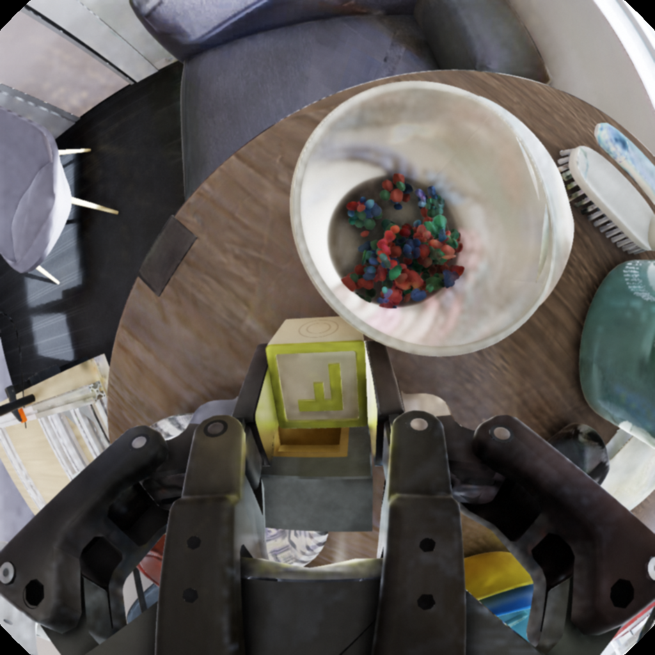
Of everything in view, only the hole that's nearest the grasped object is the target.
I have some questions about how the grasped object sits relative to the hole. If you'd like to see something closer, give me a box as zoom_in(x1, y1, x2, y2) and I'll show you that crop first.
zoom_in(190, 300, 420, 530)
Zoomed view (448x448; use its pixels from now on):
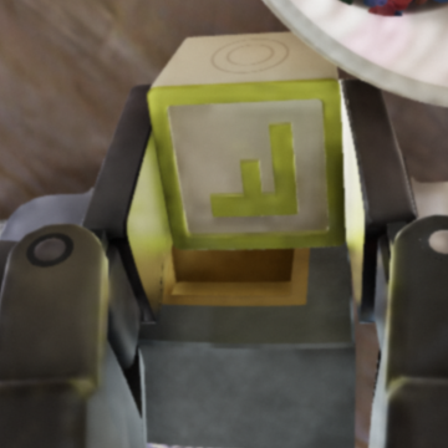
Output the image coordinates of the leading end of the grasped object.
(264, 202)
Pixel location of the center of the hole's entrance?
(219, 251)
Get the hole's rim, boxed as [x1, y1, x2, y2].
[123, 215, 298, 295]
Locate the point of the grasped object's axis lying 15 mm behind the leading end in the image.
(258, 130)
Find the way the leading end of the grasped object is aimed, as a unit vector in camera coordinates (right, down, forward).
[0.07, 0.96, 0.28]
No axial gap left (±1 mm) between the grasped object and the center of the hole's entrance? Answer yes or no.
no
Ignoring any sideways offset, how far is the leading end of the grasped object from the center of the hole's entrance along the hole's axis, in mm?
11.4 mm
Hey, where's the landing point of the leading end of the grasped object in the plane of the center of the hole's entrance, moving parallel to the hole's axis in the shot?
(268, 255)
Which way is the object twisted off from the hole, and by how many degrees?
Counterclockwise, 2°
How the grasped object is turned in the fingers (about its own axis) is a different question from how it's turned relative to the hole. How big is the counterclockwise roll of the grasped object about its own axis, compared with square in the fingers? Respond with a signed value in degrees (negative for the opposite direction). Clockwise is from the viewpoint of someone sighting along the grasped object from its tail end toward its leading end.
-3
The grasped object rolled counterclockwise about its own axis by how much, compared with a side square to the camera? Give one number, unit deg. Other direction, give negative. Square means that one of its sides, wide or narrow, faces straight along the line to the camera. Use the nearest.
-6
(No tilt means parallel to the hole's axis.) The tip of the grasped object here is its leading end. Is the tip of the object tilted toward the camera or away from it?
away
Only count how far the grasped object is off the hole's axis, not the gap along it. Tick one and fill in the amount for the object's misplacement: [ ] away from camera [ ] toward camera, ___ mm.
Toward camera, 3.3 mm
